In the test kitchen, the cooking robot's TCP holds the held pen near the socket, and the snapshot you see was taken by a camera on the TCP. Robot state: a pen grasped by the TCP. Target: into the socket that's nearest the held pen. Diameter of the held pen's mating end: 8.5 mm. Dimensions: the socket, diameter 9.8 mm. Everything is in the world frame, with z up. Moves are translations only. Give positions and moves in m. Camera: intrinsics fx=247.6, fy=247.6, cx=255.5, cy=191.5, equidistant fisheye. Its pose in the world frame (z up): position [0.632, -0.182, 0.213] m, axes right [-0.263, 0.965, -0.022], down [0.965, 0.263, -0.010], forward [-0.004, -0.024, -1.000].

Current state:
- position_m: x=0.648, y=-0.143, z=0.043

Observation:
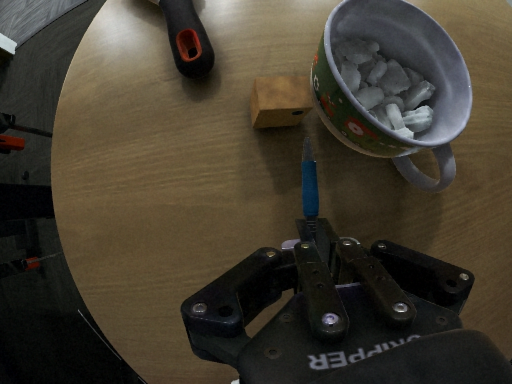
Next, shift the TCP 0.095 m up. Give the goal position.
x=0.648, y=-0.143, z=0.138
